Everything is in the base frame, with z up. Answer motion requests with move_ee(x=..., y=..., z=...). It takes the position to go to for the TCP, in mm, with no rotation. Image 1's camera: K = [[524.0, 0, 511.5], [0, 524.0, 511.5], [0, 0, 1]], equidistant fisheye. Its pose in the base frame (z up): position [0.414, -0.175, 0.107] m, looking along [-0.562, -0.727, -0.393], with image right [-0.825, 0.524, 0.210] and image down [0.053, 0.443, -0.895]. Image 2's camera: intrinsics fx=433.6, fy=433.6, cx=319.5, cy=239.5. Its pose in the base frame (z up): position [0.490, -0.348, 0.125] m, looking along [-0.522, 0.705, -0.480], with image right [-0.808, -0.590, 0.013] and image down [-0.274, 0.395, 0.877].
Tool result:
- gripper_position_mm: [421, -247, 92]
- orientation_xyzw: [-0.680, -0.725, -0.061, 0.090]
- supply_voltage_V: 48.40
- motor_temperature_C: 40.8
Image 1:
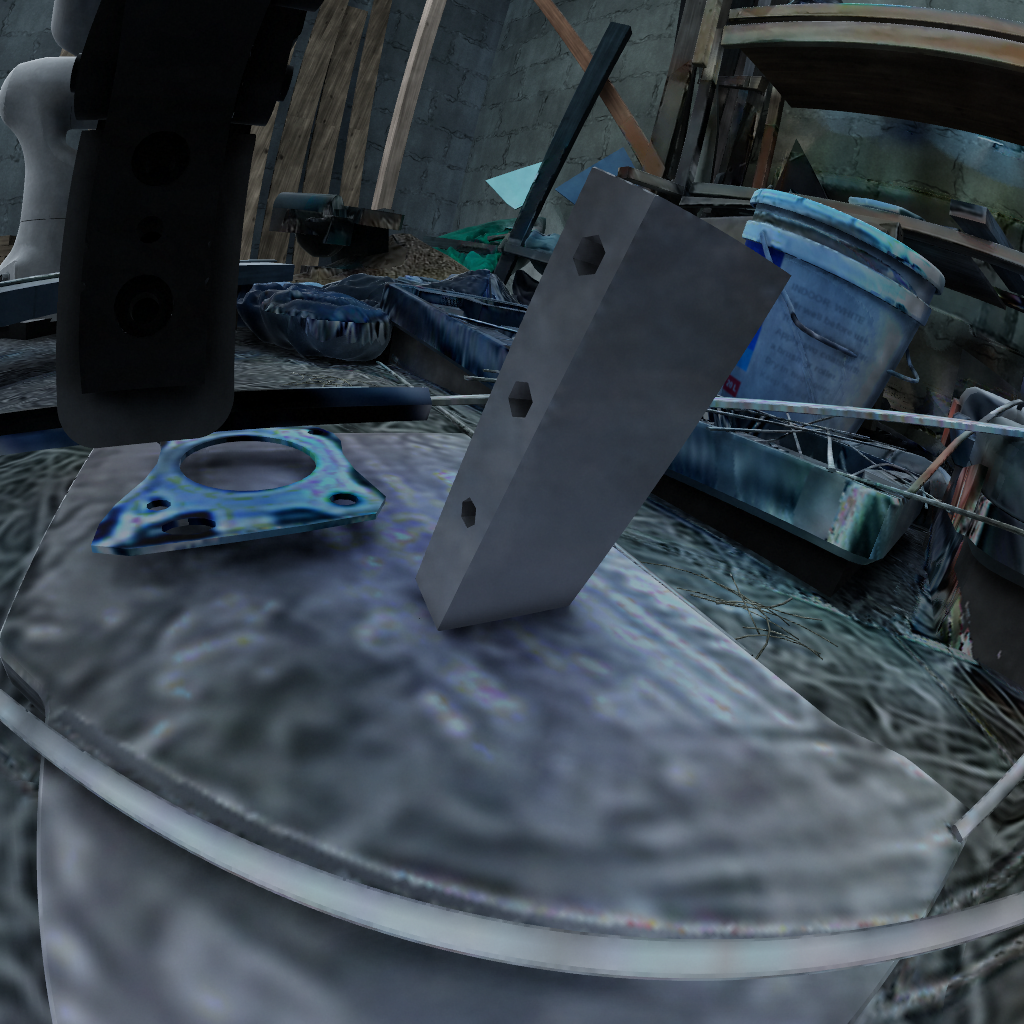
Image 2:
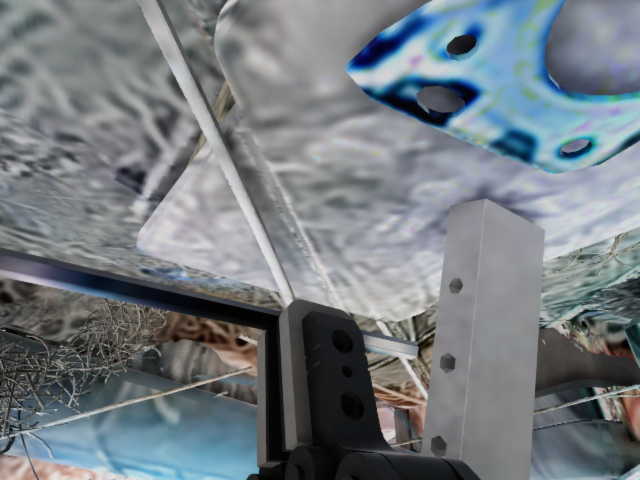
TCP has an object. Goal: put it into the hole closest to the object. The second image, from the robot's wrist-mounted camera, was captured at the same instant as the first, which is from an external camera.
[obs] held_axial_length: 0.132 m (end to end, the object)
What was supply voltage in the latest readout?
48.40 V
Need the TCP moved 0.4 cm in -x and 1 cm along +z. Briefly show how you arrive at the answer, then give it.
Now at [421, -247, 92]
Move by [-4, 0, 10]
x: 421 - 4 = 417
y: -247 + 0 = -247
z: 92 + 10 = 102
Answer: move_ee(x=417, y=-247, z=102)
